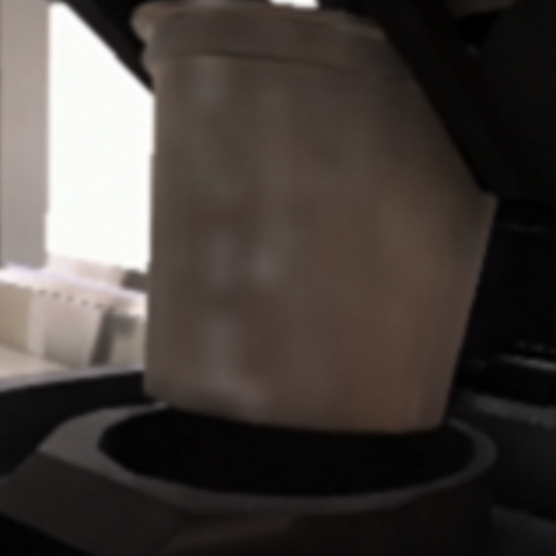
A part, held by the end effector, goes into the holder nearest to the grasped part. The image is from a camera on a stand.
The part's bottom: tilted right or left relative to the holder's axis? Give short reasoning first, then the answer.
Bottom at [298, 409]
30 mm back along its center line: [331, 176]
If it were straight, that would be at [308, 172]
The difference has a component of 24.1 px right
At about 8.22 px/mm, that's 24.1 / 8.22 = 2.9 mm
Its upper end leans asin(2.9 / 30) = 6° that way, so its bottom points left
So: left
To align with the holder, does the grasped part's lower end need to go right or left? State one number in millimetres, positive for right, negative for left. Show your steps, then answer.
Bottom at [298, 409], holder at [296, 442]
Gap along the axis ≈ 4.1 mm
Pushed straight in, it lands at [296, 441]
Its miss has a component of 0.4 px right
Scale that way ≈ 8.16 px/mm
Offset = 0.4 / 8.16 = 0.0 mm
So: 0.0
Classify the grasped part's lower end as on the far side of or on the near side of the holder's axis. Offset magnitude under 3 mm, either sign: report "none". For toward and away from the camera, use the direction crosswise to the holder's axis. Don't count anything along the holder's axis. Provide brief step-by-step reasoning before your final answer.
Bottom at [298, 409], holder at [296, 442]
Gap along the axis ≈ 4.1 mm
Pushed straight in, it lands at [296, 441]
Its miss has a component of 1.1 px to the far side
Scale that way ≈ 2.04 px/mm
Offset = 1.1 / 2.04 = 0.5 mm
So: none
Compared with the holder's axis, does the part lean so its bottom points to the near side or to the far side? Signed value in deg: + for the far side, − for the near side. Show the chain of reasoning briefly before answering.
If it were straight, the part would be seen about 77° from end-on
It's seen about 83° from end-on
Its upper end leans 83 - 77 = 6° to the far side, so its bottom points to the near side
So: -6
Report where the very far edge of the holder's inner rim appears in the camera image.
[298, 402]
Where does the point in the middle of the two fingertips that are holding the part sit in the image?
[408, 135]
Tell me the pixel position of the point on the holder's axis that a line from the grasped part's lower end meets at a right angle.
[297, 410]
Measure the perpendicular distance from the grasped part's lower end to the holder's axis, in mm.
0.6 mm
